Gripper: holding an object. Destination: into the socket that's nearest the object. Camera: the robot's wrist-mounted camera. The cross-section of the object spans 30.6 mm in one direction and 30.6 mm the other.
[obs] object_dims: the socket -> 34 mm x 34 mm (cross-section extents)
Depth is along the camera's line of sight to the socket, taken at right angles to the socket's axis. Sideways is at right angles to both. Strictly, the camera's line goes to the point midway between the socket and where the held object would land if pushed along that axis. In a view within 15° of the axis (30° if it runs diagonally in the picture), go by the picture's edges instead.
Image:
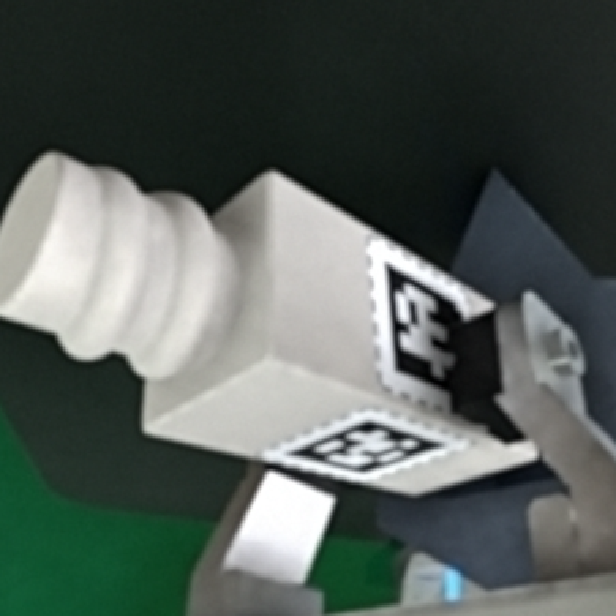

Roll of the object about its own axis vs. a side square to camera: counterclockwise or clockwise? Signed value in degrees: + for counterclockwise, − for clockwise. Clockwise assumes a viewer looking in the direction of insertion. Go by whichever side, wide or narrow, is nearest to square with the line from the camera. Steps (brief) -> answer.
Across its leading end, its midline runs from (453, 342) to (472, 478)
Square to the camera, that would run from (490, 338) to (435, 475)
So it's rolled about 36° counterclockwise
Answer: 36
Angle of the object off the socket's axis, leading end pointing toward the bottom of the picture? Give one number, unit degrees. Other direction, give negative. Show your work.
Leading end at (462, 407)
50 mm back along its center line: (271, 331)
If it were straight, that would be at (281, 290)
The difference has a component of 38.7 px toward the bottom of the picture
At about 6.41 px/mm, that's 38.7 / 6.41 = 6.0 mm
Its tail end leans asin(6.0 / 50) = 7° that way, so its leading end points toward the top of the picture
Answer: -7
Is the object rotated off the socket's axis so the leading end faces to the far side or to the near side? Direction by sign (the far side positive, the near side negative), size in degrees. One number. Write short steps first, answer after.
If it were straight, the object would be seen about 42° from end-on
It's seen about 39° from end-on
Its tail end leans 42 - 39 = 3° to the near side, so its leading end points to the far side
Answer: 3
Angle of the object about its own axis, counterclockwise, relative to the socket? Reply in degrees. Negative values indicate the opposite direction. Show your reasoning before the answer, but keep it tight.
Across its leading end, its midline runs from (453, 342) to (472, 478)
Matched to the socket, that would run from (457, 340) to (469, 478)
So it's rolled about 3° counterclockwise
Answer: 3
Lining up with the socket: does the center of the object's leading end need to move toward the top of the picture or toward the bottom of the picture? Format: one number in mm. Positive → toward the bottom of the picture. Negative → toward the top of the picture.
-3.3
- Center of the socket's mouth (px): (501, 413)
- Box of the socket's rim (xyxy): [436, 322, 582, 501]
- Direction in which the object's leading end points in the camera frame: [0.69, 0.26, 0.67]
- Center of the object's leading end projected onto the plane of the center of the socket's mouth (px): (494, 427)
